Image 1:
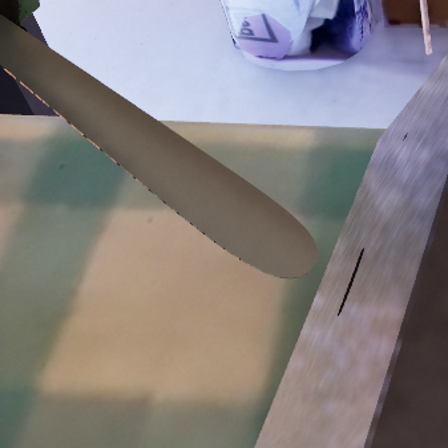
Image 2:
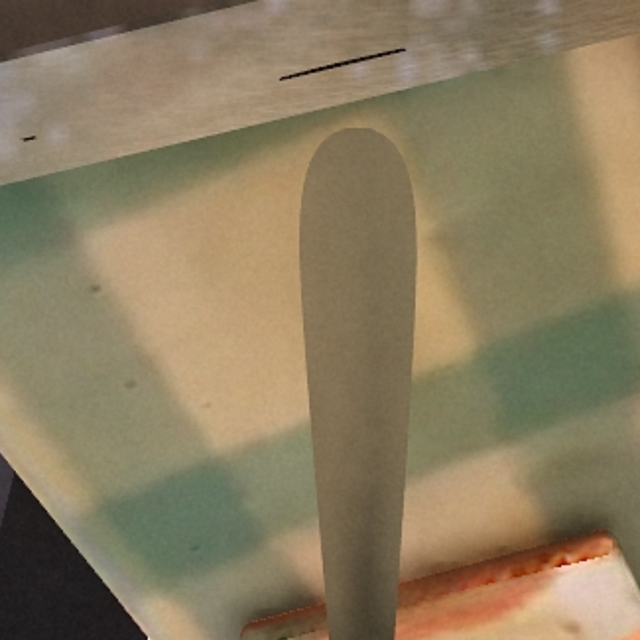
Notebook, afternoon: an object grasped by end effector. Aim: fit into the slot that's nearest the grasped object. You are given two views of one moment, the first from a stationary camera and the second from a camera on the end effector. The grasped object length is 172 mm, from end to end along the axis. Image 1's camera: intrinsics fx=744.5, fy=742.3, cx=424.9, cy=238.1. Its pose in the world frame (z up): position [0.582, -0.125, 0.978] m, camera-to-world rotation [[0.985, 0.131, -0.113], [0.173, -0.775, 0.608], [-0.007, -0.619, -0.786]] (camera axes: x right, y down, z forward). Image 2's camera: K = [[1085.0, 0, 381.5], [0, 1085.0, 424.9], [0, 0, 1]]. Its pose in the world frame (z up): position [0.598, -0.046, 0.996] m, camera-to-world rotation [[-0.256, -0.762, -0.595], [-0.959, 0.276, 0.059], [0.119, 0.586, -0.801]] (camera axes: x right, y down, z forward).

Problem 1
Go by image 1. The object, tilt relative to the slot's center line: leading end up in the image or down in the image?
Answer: Down
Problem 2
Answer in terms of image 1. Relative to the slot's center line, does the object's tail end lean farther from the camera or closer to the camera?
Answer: Farther
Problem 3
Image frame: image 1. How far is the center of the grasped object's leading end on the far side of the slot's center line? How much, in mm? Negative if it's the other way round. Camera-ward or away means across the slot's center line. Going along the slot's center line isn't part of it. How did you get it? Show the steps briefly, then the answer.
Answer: Image 1: leading end at (312, 267), slot at (352, 279)
Image 2: leading end at (356, 127), slot at (342, 63)
Let g be the gap along the axis, d the offset away from image 1's camera, and s the offset downward in image 1
s ≈ 1.4 mm
In image 1 it looks 7.9 mm out along the axis: 0.98 g + 0.21 d = 7.9
In image 2 it looks 0.0 mm across the axis (right is positive): -0.55 d + 0.83 s = 0.0
Solving: g = 7.6 mm, d = 2.1 mm
=> 2.1
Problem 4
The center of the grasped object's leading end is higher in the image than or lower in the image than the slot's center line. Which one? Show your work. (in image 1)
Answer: Leading end at (312, 267), slot at (352, 279)
Gap along the axis ≈ 7.7 mm
Pushed straight in, it lands at (346, 285)
Its miss has a component of 7.4 px down in the image
Scale that way ≈ 5.15 px/mm
Offset = 7.4 / 5.15 = 1.4 mm
=> Lower
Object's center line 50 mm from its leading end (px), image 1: (95, 116)
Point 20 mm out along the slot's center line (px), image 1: (258, 231)
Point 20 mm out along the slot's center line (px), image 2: (378, 221)
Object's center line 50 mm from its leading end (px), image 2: (360, 501)
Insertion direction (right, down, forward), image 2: [-0.23, -0.97, -0.11]
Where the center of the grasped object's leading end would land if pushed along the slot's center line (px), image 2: (343, 68)
